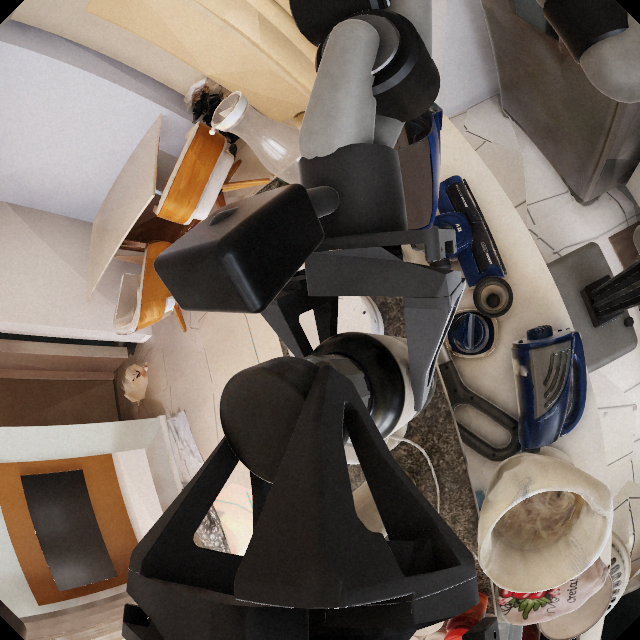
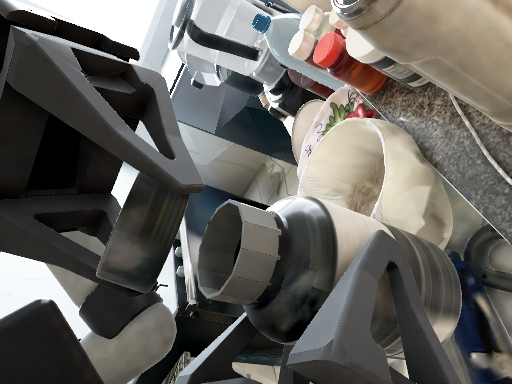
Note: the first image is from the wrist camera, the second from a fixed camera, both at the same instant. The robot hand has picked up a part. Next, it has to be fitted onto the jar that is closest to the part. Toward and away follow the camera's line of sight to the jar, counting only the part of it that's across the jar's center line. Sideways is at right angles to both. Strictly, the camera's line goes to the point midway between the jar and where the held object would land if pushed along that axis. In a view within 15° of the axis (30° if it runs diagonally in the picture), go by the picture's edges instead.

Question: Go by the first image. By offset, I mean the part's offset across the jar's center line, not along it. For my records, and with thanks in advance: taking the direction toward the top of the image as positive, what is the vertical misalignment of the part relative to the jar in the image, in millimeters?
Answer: -4 mm
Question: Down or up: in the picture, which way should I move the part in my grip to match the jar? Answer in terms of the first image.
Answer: up
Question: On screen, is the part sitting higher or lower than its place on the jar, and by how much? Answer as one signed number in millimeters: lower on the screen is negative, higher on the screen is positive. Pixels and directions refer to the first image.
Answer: -4 mm
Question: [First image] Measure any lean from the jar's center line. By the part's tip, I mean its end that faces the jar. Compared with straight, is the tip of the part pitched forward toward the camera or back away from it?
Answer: The tip is pitched back away from the camera.
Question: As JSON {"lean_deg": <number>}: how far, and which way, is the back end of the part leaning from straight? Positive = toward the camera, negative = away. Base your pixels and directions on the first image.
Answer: {"lean_deg": 3}
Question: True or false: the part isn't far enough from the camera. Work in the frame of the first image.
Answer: True
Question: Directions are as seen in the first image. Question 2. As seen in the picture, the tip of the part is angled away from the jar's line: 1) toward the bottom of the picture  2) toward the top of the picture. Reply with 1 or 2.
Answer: 2
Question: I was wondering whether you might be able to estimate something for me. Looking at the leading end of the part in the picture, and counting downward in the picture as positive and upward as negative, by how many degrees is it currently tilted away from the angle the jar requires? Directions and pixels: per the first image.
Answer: -13°
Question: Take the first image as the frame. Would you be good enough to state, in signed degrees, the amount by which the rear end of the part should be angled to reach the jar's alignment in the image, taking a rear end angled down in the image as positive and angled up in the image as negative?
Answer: -13°
